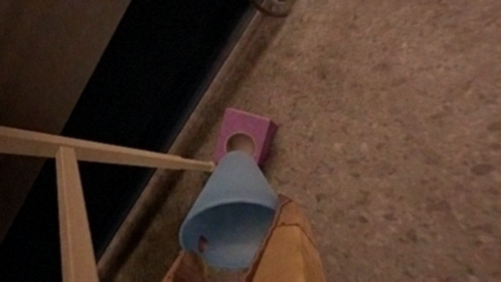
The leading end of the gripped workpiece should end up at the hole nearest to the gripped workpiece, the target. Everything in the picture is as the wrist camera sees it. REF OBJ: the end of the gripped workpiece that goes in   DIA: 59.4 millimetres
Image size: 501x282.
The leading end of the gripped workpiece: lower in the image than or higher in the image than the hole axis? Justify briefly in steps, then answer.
Leading end at (237, 164), hole at (240, 147)
Gap along the axis ≈ 143.7 mm
Pushed straight in, it lands at (247, 140)
Its miss has a component of 7.1 px toward the top of the picture
Scale that way ≈ 0.48 px/mm
Offset = 7.1 / 0.48 = 14.8 mm
So: higher

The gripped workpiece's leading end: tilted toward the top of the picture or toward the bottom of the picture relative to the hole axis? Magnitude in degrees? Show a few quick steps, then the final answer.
Leading end at (237, 164)
50 mm back along its center line: (237, 196)
If it were straight, that would be at (229, 182)
The difference has a component of 14.6 px toward the bottom of the picture
At about 0.99 px/mm, that's 14.6 / 0.99 = 14.7 mm
Its rear end leans asin(14.7 / 50) = 17° that way, so its leading end points toward the top of the picture
So: up, 17°

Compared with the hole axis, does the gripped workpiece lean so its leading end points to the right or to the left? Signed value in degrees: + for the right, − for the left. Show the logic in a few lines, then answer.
Leading end at (237, 164)
50 mm back along its center line: (237, 196)
If it were straight, that would be at (229, 182)
The difference has a component of 7.0 px to the right
At about 1.06 px/mm, that's 7.0 / 1.06 = 6.6 mm
Its rear end leans asin(6.6 / 50) = 8° that way, so its leading end points to the left
So: -8
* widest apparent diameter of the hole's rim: 30 px
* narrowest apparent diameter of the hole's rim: 29 px
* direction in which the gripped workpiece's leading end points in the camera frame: [-0.07, -0.48, 0.87]
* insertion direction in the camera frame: [0.07, -0.20, 0.98]
